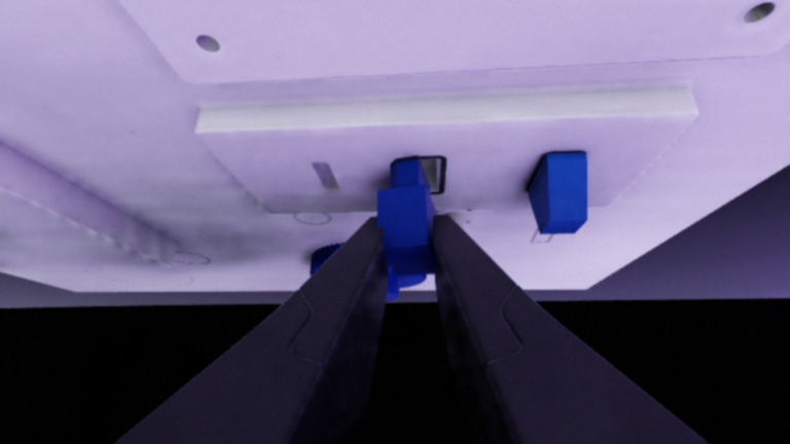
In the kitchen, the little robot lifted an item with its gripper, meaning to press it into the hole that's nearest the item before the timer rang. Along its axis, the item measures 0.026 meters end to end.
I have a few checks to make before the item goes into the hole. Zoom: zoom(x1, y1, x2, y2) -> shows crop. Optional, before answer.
zoom(320, 110, 520, 310)
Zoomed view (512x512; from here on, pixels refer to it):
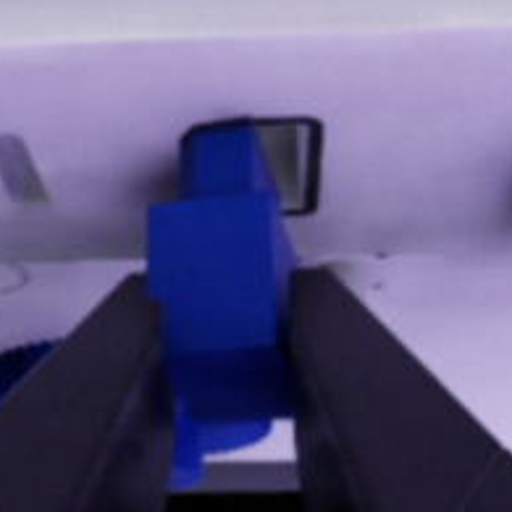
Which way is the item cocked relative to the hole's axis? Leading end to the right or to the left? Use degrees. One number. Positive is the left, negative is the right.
1
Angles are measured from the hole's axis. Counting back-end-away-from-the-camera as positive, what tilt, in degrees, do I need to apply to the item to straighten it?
3 degrees
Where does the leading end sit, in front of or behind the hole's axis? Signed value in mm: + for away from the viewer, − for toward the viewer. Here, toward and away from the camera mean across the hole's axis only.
-3.1
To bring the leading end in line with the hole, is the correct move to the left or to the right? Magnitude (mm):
2.9 mm right
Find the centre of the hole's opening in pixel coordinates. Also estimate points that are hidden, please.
[256, 171]
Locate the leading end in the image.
[230, 163]
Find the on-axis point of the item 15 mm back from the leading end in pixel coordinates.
[232, 288]
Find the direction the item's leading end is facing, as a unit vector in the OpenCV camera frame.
[0.00, -0.90, 0.43]
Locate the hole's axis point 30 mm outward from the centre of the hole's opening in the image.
[260, 433]
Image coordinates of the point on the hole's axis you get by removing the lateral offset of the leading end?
[256, 177]
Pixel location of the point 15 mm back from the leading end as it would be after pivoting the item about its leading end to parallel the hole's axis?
[230, 290]
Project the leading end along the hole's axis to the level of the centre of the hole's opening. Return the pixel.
[230, 158]
